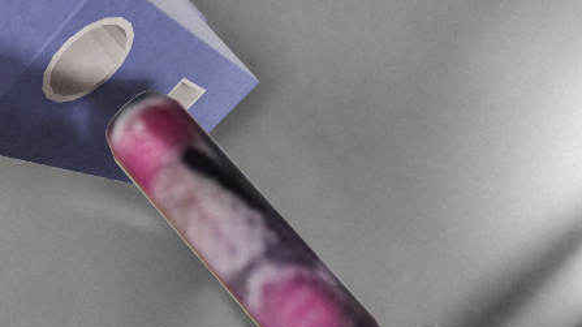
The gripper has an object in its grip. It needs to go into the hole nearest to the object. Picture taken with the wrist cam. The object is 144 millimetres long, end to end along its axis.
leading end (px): (131, 113)
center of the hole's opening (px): (89, 61)
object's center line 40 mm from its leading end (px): (271, 272)
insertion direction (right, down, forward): [-0.61, -0.72, 0.33]
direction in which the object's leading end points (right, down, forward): [-0.65, -0.73, 0.21]
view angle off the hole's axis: 56°
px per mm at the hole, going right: 5.1
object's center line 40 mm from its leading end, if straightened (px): (263, 274)
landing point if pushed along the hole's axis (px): (88, 61)
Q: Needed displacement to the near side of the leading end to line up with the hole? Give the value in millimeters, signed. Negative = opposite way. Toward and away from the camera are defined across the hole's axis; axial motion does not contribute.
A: 0.2
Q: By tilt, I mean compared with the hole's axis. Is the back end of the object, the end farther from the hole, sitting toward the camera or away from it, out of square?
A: Away from it
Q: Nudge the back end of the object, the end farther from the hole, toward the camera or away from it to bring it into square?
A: Toward the camera
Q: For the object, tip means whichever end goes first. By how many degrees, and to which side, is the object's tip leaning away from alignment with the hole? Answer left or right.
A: 2 degrees, left
